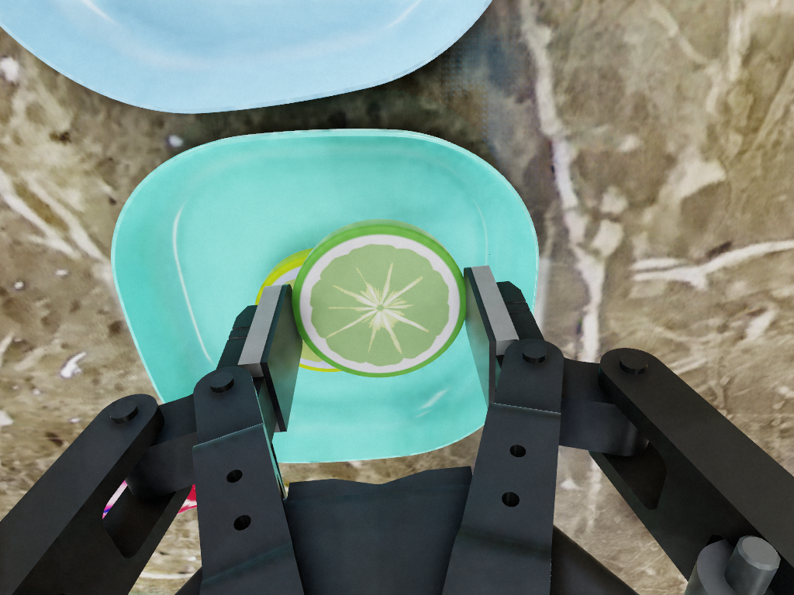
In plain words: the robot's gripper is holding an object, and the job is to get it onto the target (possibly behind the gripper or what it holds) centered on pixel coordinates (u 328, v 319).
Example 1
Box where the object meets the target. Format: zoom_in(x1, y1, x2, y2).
zoom_in(140, 0, 550, 410)
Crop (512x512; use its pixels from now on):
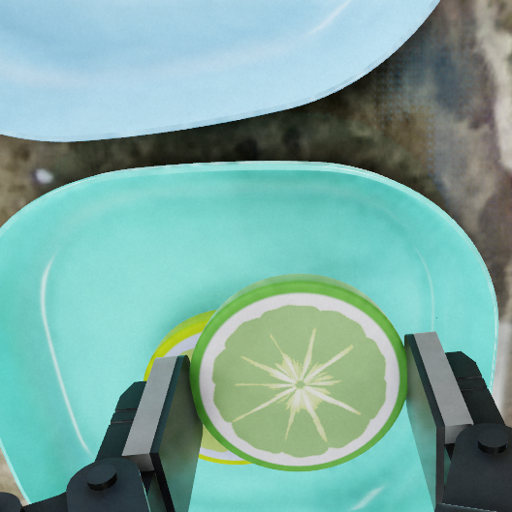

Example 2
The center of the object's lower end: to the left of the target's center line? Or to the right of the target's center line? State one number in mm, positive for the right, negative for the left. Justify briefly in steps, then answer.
Leading end at x=299, y=367, target at x=235, y=398
Gap along the axis ≈ 20.8 mm
Pushed straight on, it lands at x=296, y=324
Its miss has a component of 60.3 px to the right
Scale that way ≈ 3.64 px/mm
Offset = 60.3 / 3.64 = 16.6 mm
Answer: 16.6

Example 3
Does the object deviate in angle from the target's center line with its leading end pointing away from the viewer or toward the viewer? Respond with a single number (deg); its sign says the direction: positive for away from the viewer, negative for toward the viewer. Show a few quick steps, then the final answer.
Leading end at x=299, y=367
10 mm back along its center line: x=300, y=389
If it were straight, that would be at x=300, y=392
The difference has a component of 3.1 px toward the viewer
At about 3.58 px/mm, that's 3.1 / 3.58 = 0.9 mm
Its rear end leans asin(0.9 / 10) = 5° that way, so its leading end points away from the viewer
Answer: 5

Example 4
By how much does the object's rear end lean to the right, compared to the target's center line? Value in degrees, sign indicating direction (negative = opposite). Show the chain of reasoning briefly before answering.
Leading end at x=299, y=367
10 mm back along its center line: x=300, y=389
If it were straight, that would be at x=300, y=392
The difference has a component of 0.7 px to the left
At about 4.41 px/mm, that's 0.7 / 4.41 = 0.2 mm
Its rear end leans asin(0.2 / 10) = 1° that way, so its leading end points to the right
Answer: -1

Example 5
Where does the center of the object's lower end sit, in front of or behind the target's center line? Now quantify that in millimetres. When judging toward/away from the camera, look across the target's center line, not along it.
25.0 mm in front

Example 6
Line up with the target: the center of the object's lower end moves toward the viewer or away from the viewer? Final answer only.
Away
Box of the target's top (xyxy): [143, 321, 324, 465]
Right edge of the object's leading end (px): x=399, y=370
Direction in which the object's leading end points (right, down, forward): [-0.05, -0.49, 0.87]
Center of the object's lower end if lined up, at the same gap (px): x=231, y=446
